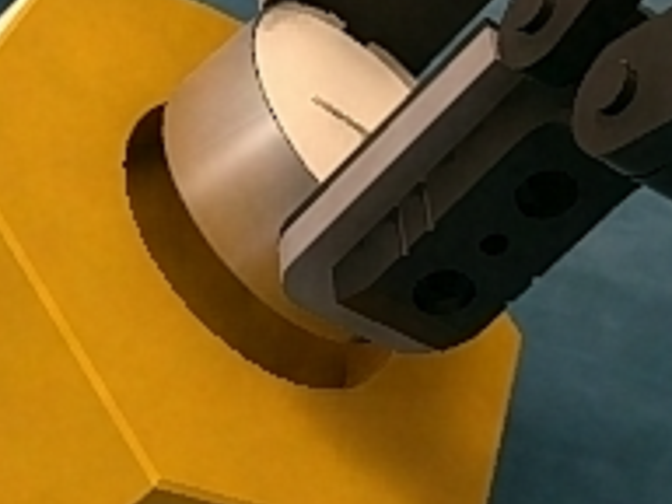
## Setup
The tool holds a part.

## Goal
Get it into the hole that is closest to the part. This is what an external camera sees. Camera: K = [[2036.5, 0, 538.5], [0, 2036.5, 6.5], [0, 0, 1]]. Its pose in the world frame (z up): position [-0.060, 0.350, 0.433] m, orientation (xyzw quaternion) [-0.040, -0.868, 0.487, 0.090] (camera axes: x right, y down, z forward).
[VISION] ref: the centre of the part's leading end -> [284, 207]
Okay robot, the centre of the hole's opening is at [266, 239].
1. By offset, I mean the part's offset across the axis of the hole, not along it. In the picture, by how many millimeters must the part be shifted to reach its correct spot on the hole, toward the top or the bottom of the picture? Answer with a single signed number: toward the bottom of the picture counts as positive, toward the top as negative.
+1.3 mm

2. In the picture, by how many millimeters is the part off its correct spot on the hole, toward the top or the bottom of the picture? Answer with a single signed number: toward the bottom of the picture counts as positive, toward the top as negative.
-1.3 mm

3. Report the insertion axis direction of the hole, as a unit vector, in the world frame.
[0.59, -0.11, -0.80]

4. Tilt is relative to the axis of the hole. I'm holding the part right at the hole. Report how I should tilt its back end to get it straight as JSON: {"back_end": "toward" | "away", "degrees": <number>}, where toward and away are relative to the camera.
{"back_end": "toward", "degrees": 4}

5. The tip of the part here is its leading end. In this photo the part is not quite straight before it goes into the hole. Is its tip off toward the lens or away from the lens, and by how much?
Toward the lens, 4°

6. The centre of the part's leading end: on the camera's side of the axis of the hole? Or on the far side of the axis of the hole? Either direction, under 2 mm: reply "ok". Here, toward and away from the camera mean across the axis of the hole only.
far side

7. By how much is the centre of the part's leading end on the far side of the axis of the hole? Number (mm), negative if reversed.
2.7

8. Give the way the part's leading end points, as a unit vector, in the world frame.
[0.64, -0.07, -0.77]

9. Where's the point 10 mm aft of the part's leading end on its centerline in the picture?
[344, 158]

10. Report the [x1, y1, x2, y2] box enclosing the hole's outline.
[124, 99, 396, 390]

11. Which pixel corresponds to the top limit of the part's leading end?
[180, 83]

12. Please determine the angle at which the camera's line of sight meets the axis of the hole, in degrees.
57 degrees

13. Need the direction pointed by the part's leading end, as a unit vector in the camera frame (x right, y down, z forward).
[-0.73, 0.60, 0.33]

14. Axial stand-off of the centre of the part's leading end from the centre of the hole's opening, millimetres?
3.1 mm

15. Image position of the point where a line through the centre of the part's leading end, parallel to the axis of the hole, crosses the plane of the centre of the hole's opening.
[267, 222]
